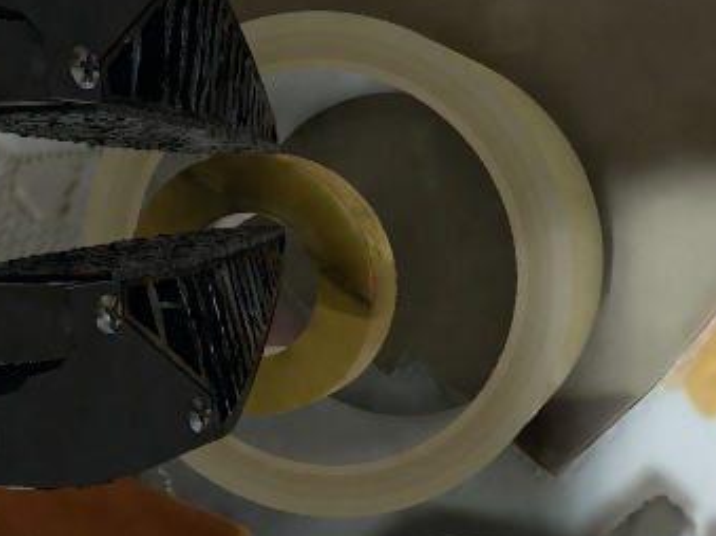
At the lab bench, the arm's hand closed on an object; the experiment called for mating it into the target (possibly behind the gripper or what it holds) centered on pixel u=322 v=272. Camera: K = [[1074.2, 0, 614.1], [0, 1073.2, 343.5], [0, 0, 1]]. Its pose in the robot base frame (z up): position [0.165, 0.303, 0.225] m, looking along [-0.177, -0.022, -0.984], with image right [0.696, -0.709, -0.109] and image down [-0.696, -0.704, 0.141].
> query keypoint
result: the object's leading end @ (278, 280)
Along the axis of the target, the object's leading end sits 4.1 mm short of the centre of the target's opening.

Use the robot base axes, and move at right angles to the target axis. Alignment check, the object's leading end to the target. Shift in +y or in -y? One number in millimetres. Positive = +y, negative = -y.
-4.2
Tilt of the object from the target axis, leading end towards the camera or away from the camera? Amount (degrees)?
Towards, 2.9°
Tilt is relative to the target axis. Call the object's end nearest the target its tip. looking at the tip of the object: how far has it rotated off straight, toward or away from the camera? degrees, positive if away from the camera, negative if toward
-2.9°
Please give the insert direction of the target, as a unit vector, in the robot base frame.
[0.00, 0.00, -1.00]
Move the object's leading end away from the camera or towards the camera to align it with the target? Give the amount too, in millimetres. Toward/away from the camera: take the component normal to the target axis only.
Towards, 7.0 mm
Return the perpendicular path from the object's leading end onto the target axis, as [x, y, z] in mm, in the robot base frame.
[5.7, -4.2, 0.0]
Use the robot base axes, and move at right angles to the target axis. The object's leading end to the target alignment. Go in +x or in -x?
+x
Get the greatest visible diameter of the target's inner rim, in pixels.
401 px
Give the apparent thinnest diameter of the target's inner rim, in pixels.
374 px
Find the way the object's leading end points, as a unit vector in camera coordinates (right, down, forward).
[0.16, -0.15, 0.98]
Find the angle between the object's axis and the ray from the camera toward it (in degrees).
27.0°
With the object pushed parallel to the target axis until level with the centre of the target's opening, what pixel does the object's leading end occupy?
(287, 278)
